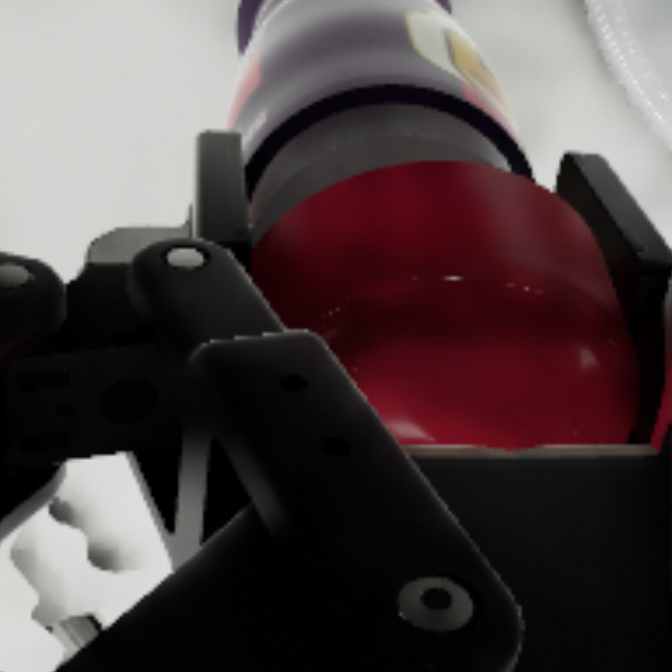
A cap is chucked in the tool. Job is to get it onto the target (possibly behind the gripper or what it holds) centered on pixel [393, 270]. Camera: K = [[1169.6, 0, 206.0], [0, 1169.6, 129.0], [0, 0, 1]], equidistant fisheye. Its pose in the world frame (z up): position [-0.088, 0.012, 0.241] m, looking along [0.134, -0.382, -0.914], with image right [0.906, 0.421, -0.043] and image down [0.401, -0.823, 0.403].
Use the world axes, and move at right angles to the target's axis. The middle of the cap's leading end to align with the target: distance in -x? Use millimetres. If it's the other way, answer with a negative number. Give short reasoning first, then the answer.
Move right ≈ -2.2 mm, along [0.77, 0.63, 0.00]
Move away from the camera ≈ 0.3 mm, along [0.63, -0.77, 0.00]
x: -2.2 × 0.77 + 0.3 × 0.63 = -1.5 mm
Final answer: 1.5
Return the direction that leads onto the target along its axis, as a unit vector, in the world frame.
[0.00, 0.00, -1.00]
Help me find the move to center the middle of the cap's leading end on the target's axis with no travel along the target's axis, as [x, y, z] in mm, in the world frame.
[-1.5, -1.6, 0.0]
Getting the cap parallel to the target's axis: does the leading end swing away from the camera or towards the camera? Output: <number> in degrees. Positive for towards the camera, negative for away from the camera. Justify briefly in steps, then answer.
If it were straight, the cap would be seen about 34° from end-on
It's seen about 42° from end-on
Its back end leans 42 - 34 = 8° away from the camera, so its leading end points towards the camera
Final answer: -8
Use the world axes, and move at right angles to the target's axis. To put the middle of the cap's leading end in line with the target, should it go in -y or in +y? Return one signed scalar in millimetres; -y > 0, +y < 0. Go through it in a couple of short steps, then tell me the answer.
Move right ≈ -2.2 mm, along [0.77, 0.63, 0.00]
Move away from the camera ≈ 0.3 mm, along [0.63, -0.77, 0.00]
y: -2.2 × 0.63 + 0.3 × -0.77 = -1.6 mm
Final answer: 1.6
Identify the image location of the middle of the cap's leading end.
(419, 319)
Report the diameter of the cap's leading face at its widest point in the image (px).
383 px
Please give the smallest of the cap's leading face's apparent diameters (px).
285 px
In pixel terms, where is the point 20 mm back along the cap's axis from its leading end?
(439, 430)
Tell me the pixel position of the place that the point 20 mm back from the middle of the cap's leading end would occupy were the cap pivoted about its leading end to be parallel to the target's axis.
(438, 412)
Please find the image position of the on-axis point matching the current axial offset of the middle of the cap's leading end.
(403, 324)
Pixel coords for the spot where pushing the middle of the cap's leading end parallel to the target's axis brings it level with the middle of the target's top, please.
(408, 265)
